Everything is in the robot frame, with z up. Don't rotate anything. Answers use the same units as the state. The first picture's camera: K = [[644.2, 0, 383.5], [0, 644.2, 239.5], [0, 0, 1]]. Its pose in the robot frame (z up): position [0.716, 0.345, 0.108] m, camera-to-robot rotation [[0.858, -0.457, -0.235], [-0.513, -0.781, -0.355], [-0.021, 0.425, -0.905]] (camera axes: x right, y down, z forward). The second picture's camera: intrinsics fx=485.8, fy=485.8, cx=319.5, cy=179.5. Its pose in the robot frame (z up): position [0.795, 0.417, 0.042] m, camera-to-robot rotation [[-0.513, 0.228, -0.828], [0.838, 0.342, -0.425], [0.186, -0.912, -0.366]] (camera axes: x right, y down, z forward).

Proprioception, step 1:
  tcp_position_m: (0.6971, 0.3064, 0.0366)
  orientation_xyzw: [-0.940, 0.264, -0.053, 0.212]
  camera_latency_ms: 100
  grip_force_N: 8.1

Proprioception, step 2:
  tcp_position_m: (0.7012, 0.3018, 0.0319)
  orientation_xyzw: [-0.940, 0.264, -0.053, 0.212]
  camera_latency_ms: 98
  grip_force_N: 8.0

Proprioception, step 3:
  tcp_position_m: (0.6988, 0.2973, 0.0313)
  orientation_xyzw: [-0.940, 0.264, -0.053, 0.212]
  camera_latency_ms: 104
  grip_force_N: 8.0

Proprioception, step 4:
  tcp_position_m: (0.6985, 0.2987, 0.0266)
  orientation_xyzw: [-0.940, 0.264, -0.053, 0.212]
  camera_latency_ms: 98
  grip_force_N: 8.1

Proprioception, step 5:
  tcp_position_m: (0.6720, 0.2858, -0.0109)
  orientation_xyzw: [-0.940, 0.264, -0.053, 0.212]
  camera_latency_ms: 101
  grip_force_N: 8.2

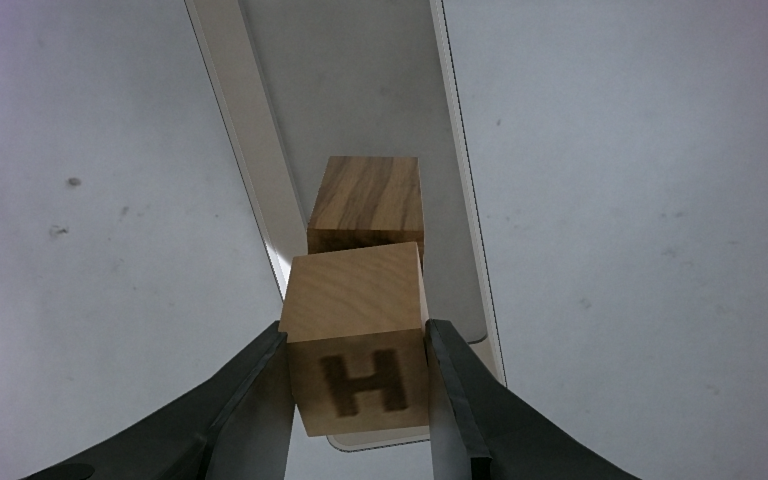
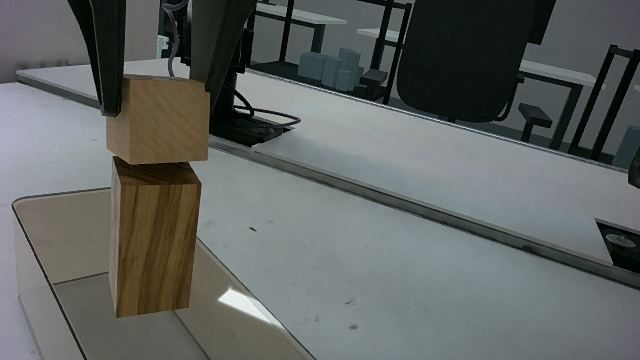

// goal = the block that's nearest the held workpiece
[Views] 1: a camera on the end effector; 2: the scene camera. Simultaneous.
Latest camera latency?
101 ms

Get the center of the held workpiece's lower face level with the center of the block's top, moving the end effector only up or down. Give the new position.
(0.6720, 0.2858, -0.0166)

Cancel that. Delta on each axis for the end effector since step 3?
(-0.0268, -0.0115, -0.0422)
